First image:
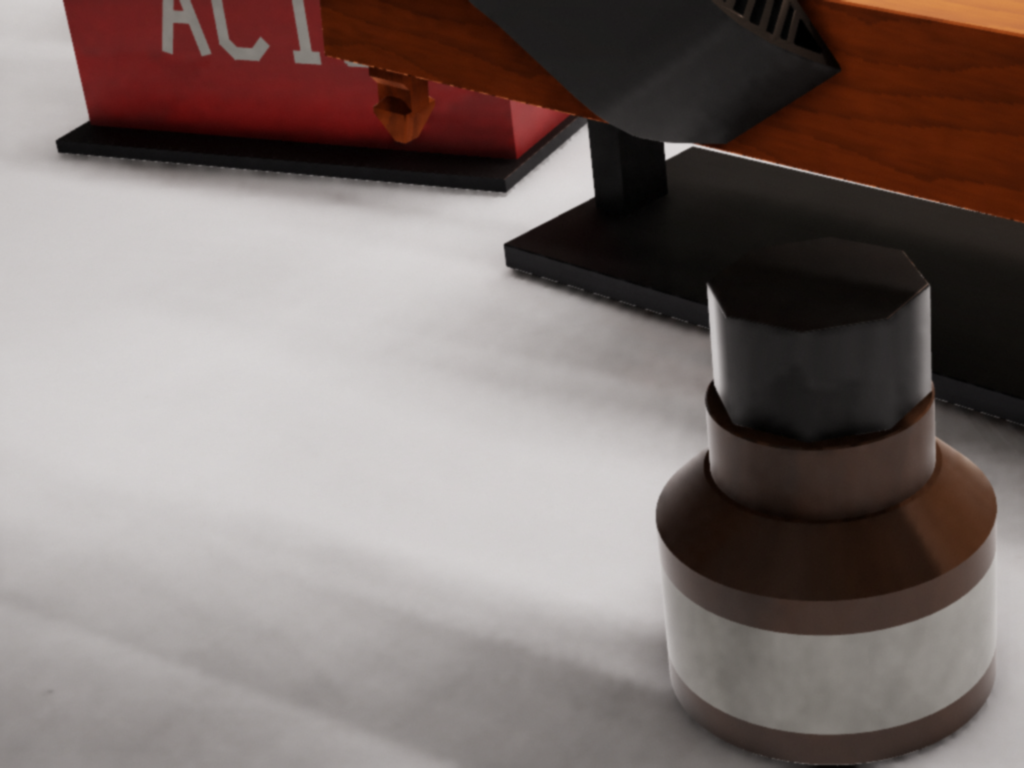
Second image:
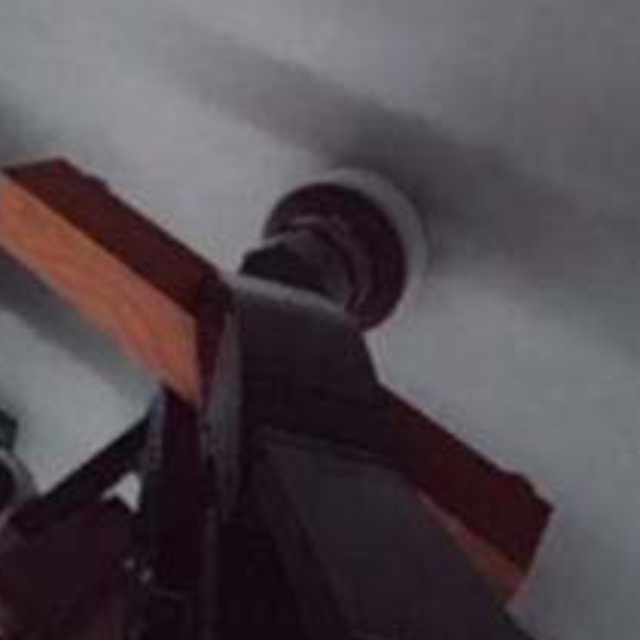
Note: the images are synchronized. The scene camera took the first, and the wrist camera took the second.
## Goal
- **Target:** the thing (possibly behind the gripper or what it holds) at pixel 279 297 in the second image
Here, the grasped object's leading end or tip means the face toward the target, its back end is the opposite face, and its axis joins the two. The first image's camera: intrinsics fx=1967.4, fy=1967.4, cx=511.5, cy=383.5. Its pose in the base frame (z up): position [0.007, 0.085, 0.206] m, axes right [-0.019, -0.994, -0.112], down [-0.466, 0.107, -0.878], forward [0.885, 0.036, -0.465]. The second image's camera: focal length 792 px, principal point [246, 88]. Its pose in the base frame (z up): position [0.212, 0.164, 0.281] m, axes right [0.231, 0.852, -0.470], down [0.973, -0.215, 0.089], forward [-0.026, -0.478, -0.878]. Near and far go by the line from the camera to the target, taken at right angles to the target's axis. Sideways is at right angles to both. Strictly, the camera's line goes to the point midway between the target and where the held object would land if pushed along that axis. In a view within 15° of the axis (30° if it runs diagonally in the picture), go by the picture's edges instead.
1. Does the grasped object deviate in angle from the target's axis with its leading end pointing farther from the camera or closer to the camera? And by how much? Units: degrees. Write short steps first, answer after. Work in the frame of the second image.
If it were straight, the grasped object would be seen about 33° from end-on
It's seen about 36° from end-on
Its back end leans 36 - 33 = 3° farther from the camera, so its leading end points closer to the camera
Answer: 3 degrees closer
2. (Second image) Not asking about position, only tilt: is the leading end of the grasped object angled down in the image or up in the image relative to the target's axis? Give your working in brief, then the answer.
Leading end at [283, 312]
10 mm back along its center line: [265, 324]
If it were straight, that would be at [267, 325]
The difference has a component of 2.4 px up in the image
At about 3.82 px/mm, that's 2.4 / 3.82 = 0.6 mm
Its back end leans asin(0.6 / 10) = 3° that way, so its leading end points down in the image
Answer: down
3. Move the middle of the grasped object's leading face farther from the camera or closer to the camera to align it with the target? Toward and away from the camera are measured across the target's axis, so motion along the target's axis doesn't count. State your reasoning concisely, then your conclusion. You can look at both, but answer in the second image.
The second image: leading end at [283, 312], target at [279, 297]
The first image: leading end at [786, 239], target at [815, 281]
Let g be the gap along the axis, d the offset away from the second image's camera, and s the offset downward in the second image
s ≈ 4.0 mm
In the second image it looks 1.5 mm out along the axis: 0.54 g + 0.84 d - 0.01 s = 1.5
In the first image it looks 6.4 mm out along the axis: 0.9 g + 0.24 d + 0.36 s = 6.4
Solving: g = 6.1 mm, d = -2.1 mm
Answer: farther
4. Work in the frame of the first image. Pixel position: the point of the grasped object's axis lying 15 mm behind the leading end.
[789, 143]
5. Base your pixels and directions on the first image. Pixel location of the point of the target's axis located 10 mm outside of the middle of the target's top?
[812, 218]
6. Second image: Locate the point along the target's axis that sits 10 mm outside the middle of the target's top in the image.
[263, 309]
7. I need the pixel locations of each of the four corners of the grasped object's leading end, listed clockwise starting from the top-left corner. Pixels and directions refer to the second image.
[105, 178], [531, 477], [522, 492], [101, 191]
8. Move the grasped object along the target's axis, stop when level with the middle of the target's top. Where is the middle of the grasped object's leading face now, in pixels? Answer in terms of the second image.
[292, 305]
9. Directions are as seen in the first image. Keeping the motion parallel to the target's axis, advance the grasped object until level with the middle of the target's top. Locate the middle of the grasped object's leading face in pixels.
[788, 277]
